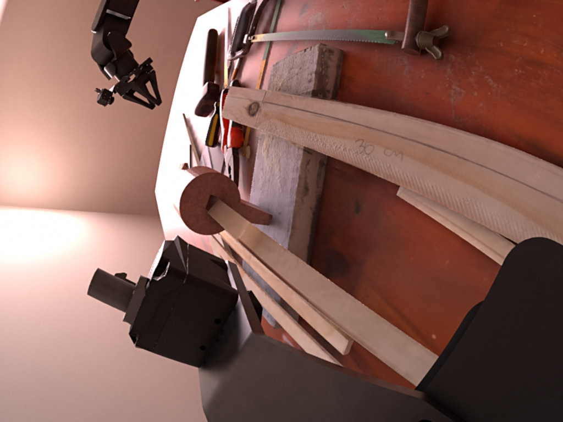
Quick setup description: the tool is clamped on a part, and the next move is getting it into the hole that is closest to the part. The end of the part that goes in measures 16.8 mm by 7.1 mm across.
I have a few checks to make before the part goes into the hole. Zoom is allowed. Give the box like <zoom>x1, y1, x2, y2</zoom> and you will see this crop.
<zoom>160, 160, 260, 260</zoom>
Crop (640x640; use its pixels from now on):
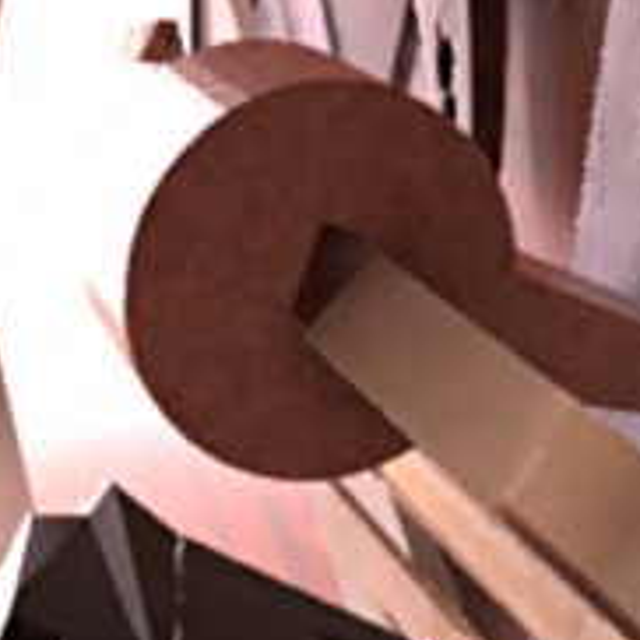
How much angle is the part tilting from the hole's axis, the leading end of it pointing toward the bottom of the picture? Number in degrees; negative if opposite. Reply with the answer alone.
-6
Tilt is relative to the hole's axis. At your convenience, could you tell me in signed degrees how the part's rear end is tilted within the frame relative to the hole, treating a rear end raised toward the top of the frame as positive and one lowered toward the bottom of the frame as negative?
-6°
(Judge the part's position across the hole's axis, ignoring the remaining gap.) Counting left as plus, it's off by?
-3 mm
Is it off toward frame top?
No
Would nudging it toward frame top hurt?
No
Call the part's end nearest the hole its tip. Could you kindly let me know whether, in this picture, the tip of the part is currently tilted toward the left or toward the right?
The tip is tilted toward the left.
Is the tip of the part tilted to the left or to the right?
The tip is tilted to the left.
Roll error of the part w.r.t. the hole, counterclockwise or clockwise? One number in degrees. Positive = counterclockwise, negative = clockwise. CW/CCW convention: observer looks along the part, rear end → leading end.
-28
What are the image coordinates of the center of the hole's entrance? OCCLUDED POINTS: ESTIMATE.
[327, 287]
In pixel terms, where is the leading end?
[351, 303]
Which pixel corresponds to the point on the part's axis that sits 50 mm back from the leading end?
[518, 444]
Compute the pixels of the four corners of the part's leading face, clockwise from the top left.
[377, 249], [402, 276], [325, 356], [299, 330]
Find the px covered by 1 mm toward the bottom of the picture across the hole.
6.6
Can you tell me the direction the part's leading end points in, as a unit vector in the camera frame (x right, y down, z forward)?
[-0.60, -0.36, 0.72]
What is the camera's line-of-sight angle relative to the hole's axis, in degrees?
23 deg
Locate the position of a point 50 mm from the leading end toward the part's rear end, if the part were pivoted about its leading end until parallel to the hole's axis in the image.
[478, 413]
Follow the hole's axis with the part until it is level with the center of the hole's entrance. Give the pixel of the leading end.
[350, 302]
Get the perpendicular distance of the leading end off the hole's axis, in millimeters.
4 mm
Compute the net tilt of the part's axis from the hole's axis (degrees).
9 deg
